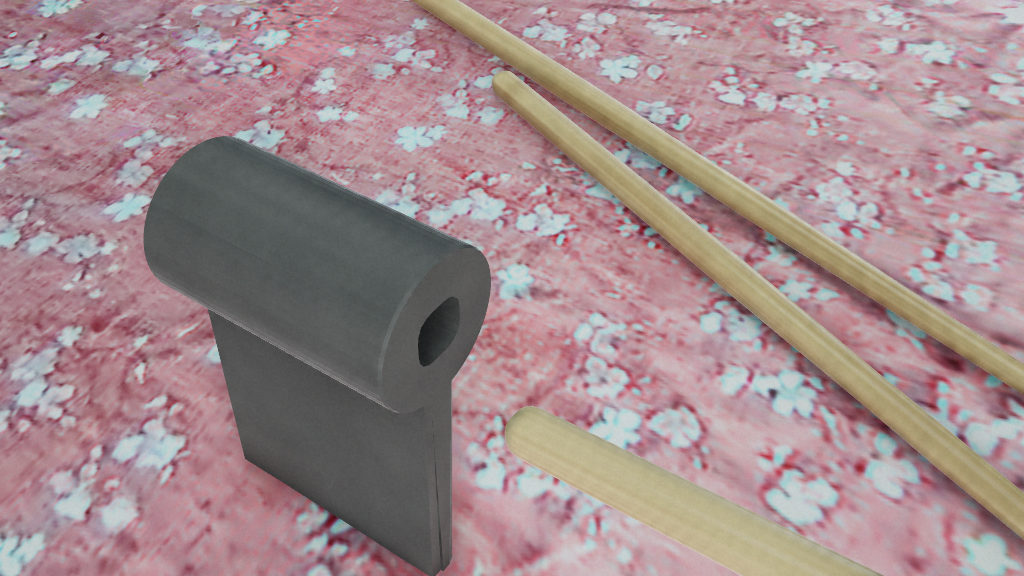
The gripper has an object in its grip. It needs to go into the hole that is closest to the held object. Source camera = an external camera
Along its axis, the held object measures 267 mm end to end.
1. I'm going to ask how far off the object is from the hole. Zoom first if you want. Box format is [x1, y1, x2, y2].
[330, 176, 730, 576]
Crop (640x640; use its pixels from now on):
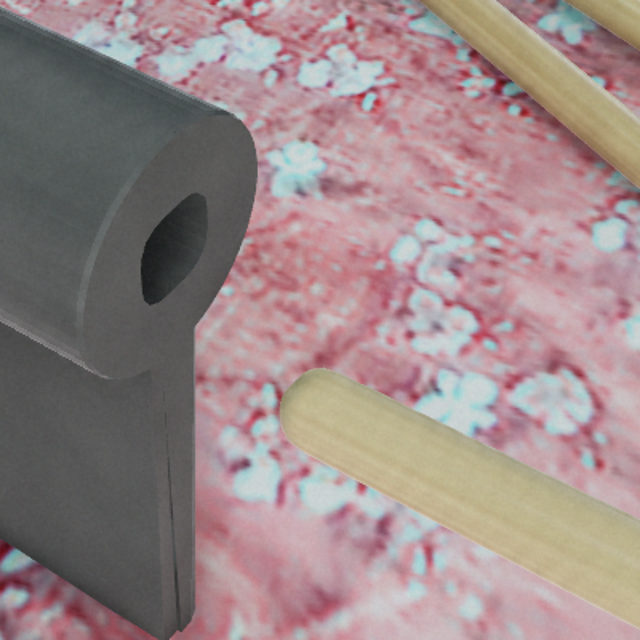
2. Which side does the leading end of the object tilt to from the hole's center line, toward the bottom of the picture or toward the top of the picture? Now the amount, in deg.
1° down
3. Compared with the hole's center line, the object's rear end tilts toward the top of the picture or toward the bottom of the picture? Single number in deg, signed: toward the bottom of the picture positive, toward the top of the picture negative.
-1
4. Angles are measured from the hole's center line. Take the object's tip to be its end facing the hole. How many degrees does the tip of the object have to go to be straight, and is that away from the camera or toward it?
8°, toward the camera
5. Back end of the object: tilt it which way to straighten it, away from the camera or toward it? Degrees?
Away from the camera, 8°
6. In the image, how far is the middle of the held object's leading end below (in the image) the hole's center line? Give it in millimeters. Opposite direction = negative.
7
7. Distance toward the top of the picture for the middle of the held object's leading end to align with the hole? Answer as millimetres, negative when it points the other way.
7
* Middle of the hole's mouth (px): [175, 248]
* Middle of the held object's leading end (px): [292, 397]
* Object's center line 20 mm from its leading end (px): [480, 493]
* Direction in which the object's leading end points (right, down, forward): [-0.78, -0.33, 0.53]
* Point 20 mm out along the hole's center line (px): [357, 340]
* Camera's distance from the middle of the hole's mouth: 16.4 cm
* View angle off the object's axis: 61°
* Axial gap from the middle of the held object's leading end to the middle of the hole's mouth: 16 mm
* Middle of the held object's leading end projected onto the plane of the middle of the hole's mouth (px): [145, 319]
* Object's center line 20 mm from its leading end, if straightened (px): [487, 502]
